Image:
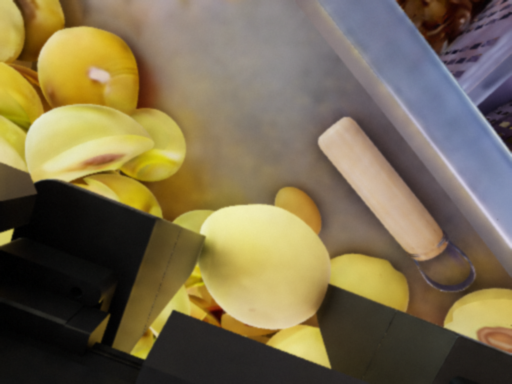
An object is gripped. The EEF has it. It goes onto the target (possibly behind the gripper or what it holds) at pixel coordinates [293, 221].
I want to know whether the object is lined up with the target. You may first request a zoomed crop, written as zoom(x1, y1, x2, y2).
zoom(180, 110, 410, 340)
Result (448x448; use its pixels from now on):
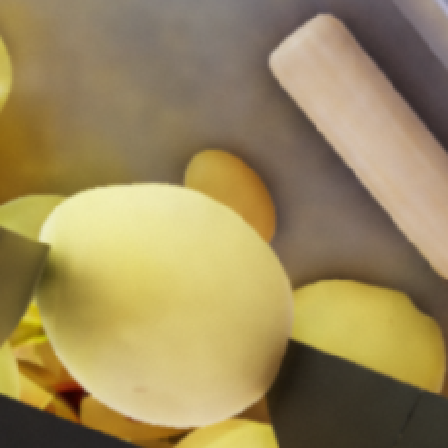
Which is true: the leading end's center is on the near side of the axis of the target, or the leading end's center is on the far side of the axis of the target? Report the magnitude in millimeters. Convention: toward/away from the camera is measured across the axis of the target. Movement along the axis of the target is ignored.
near side, 4 mm
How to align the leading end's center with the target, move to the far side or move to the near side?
far side
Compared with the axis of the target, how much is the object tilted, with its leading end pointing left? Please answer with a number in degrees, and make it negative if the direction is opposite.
11.8
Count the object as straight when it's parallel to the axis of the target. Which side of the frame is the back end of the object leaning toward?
Right
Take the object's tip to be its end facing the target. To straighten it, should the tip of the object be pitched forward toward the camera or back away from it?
The tip should be pitched back away from the camera.
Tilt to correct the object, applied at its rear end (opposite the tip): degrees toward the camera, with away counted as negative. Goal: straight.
7.9°
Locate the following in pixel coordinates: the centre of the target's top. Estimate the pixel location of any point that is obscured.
[221, 217]
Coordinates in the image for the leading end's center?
[164, 292]
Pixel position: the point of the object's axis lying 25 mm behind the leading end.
[148, 378]
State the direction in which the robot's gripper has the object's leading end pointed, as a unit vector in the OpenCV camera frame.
[0.15, -0.54, 0.83]
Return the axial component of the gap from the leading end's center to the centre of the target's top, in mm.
56 mm
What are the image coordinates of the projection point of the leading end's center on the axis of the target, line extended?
[179, 314]
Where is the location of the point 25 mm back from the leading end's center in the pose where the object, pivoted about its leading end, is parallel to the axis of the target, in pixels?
[131, 358]
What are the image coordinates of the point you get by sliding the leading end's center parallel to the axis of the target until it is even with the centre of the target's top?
[210, 200]
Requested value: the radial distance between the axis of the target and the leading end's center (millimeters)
7 mm
